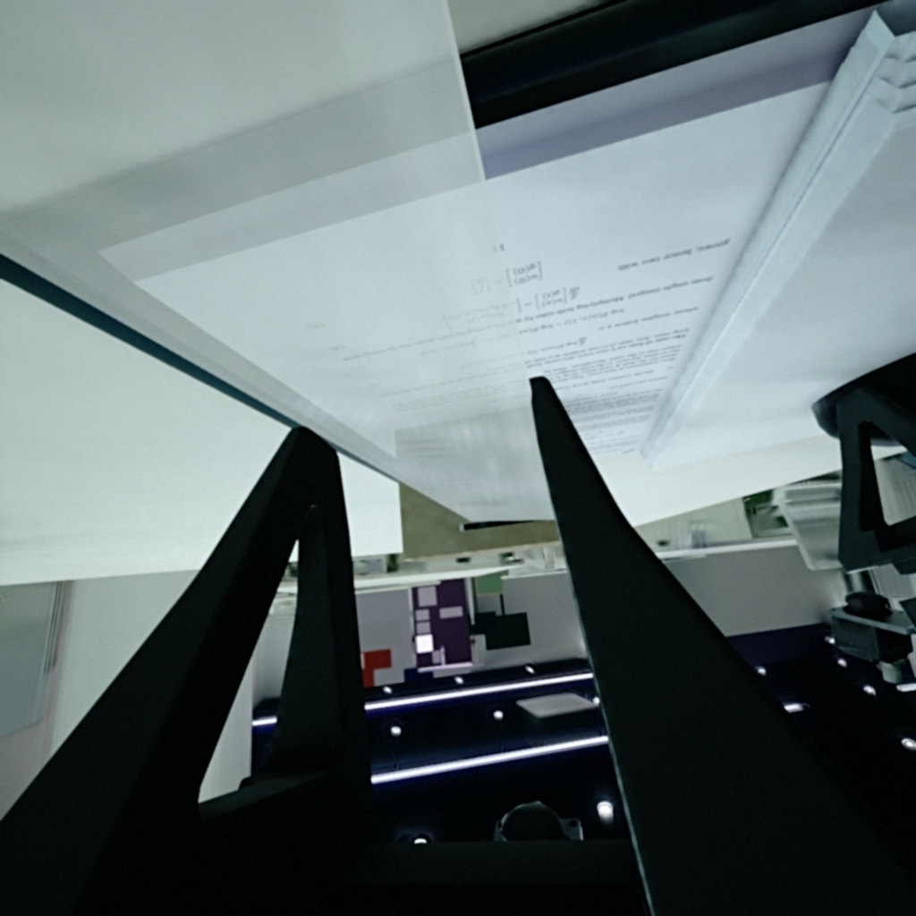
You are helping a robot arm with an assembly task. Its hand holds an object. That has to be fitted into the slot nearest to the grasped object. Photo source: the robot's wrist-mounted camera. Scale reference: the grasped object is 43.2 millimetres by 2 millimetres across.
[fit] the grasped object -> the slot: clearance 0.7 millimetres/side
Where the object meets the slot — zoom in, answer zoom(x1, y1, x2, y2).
zoom(380, 330, 620, 570)
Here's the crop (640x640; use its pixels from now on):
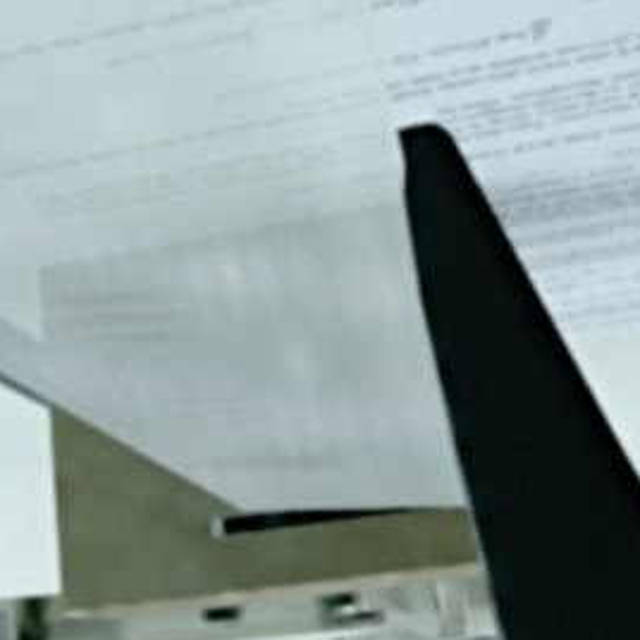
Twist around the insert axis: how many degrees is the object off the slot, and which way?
6.2°, clockwise
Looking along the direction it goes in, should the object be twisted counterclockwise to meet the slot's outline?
Yes.
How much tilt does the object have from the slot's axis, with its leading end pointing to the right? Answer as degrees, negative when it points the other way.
-1.2
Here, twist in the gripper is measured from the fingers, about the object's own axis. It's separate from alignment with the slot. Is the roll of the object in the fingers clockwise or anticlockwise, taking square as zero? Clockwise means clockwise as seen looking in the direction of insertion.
clockwise
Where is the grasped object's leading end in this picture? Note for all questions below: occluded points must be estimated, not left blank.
[356, 502]
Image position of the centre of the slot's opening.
[336, 511]
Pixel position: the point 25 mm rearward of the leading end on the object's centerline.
[338, 484]
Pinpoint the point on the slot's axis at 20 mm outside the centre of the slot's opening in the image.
[318, 498]
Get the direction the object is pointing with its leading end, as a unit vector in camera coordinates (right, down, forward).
[0.23, 0.25, 0.94]
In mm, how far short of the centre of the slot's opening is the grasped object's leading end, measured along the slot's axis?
Can't tell exactly from nearly end-on: probably 0 to 14 mm. A side view would settle it.
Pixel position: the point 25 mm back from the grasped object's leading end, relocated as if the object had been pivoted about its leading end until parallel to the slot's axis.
[335, 484]
